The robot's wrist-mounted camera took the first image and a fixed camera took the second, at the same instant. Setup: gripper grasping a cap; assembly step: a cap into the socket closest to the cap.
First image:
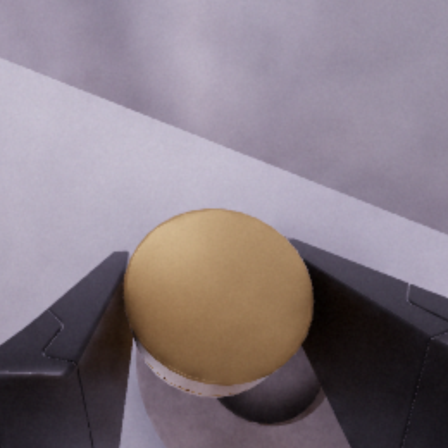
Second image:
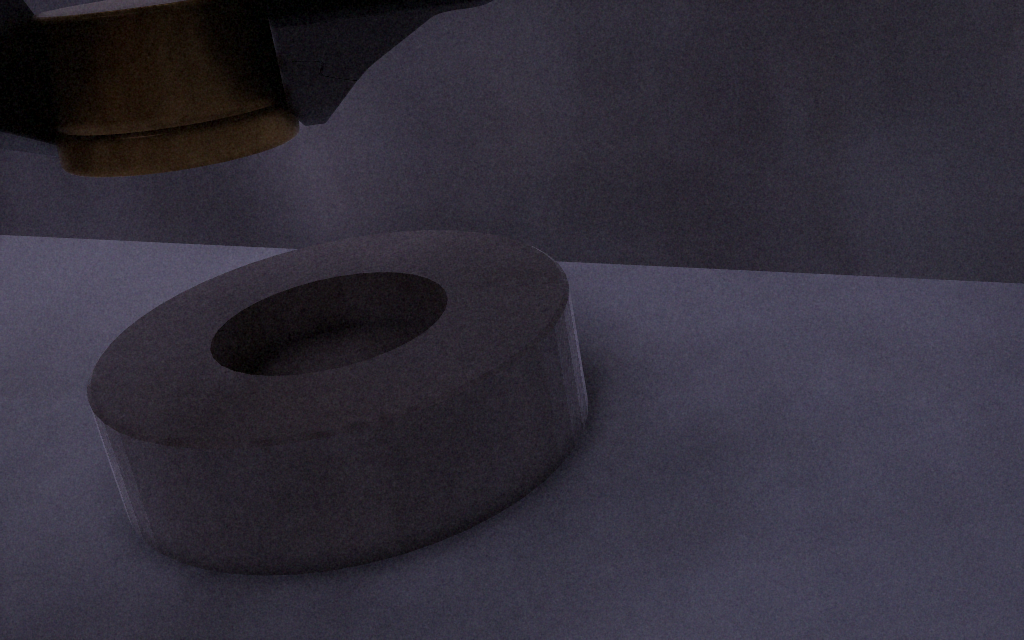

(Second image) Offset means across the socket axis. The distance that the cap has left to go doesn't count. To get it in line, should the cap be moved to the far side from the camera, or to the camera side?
To the camera side, 11.3 mm.
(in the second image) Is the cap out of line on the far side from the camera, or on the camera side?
On the far side from the camera, 11.3 mm.
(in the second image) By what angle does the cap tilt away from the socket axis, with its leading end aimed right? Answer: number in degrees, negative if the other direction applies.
-4
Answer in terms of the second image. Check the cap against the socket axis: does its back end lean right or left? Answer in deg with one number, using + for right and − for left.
4
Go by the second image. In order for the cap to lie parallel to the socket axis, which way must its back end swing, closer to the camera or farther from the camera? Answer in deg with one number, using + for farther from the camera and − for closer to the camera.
-4
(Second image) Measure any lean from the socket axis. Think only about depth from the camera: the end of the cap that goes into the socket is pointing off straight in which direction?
Toward the camera
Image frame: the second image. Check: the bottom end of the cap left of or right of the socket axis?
Left
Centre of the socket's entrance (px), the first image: [265, 355]
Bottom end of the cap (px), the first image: [207, 317]
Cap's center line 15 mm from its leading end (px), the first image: [212, 299]
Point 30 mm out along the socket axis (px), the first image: [285, 344]
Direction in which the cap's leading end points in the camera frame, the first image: [0.06, 0.45, 0.89]
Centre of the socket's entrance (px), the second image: [329, 320]
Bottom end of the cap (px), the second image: [183, 150]
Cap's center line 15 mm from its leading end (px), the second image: [164, 56]
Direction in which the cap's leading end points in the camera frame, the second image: [0.12, 0.94, 0.32]
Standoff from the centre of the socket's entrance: 30.4 mm
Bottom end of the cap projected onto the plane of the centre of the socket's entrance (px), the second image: [231, 319]
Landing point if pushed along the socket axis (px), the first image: [204, 333]
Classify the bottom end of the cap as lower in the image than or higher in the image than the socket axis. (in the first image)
Higher
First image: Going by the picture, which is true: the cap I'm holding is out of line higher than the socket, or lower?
higher
